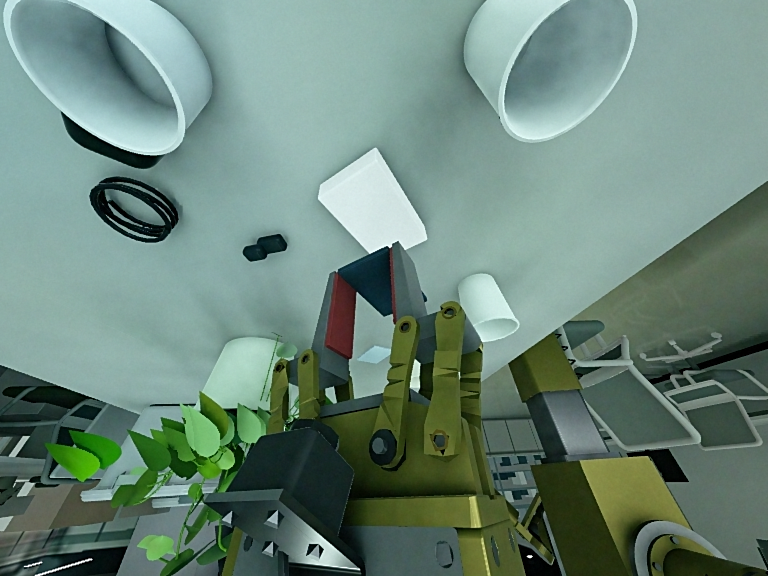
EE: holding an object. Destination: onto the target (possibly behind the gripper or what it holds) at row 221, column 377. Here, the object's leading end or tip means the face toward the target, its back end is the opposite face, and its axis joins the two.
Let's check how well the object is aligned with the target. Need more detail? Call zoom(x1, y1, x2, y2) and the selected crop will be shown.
zoom(180, 0, 540, 360)
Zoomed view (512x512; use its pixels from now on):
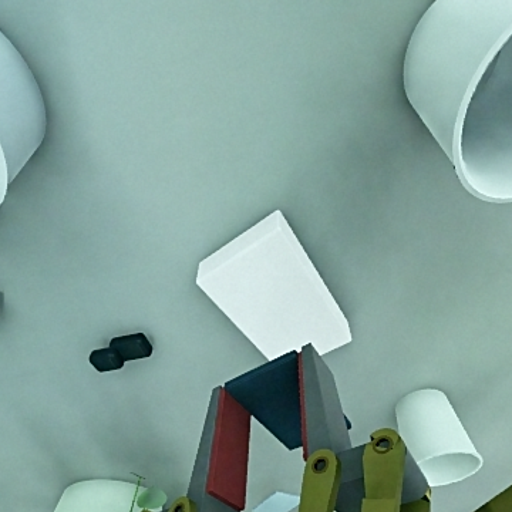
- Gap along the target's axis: 94.6 mm

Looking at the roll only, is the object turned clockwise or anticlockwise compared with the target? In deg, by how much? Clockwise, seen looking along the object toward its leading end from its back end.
1° clockwise
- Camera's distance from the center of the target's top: 26.3 cm
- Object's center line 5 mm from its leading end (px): [292, 410]
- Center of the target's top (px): [281, 315]
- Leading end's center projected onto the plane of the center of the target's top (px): [284, 294]
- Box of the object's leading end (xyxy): [223, 347, 351, 444]

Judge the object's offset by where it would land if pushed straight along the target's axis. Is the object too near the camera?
Yes

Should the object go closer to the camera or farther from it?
Farther

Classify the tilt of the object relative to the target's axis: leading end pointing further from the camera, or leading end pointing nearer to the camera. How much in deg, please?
3° further
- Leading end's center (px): [291, 403]
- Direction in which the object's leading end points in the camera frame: [-0.02, -0.76, 0.65]

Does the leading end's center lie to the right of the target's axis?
Yes

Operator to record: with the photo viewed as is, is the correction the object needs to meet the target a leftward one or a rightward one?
Leftward
